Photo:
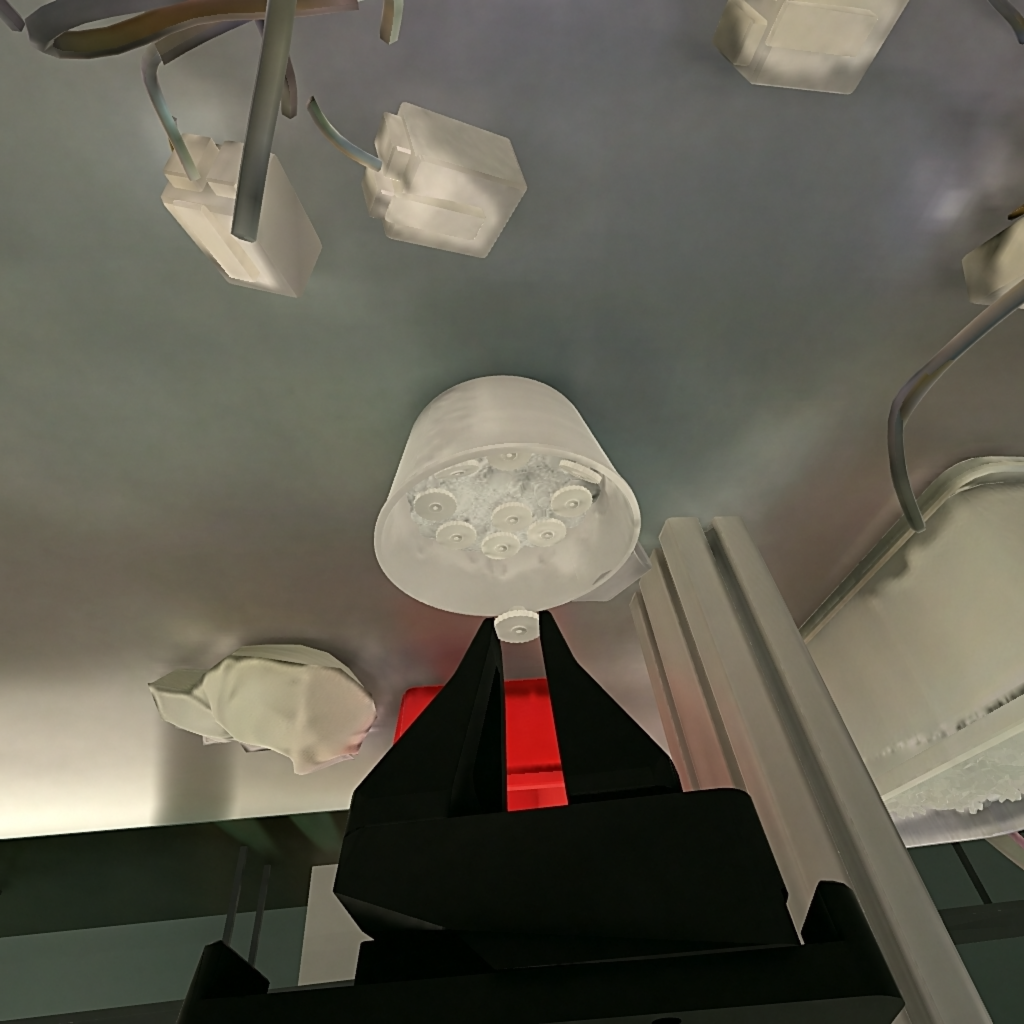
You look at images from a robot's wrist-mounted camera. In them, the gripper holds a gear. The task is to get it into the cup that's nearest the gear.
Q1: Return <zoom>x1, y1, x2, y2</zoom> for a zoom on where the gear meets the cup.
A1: <zoom>280, 220, 790, 730</zoom>
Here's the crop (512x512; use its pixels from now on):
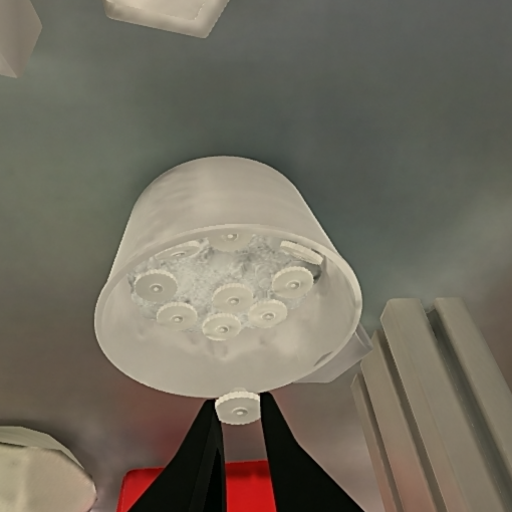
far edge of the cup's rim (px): (238, 393)
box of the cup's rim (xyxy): [103, 235, 354, 395]
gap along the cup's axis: 28.3 mm
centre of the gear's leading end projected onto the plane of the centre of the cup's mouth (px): (229, 321)
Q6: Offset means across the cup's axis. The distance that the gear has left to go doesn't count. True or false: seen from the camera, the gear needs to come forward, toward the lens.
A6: False
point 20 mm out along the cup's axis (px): (236, 375)
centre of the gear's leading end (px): (238, 391)
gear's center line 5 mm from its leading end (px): (239, 405)
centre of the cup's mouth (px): (230, 328)
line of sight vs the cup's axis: 52°
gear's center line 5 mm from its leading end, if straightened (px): (239, 405)
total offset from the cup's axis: 3.6 mm
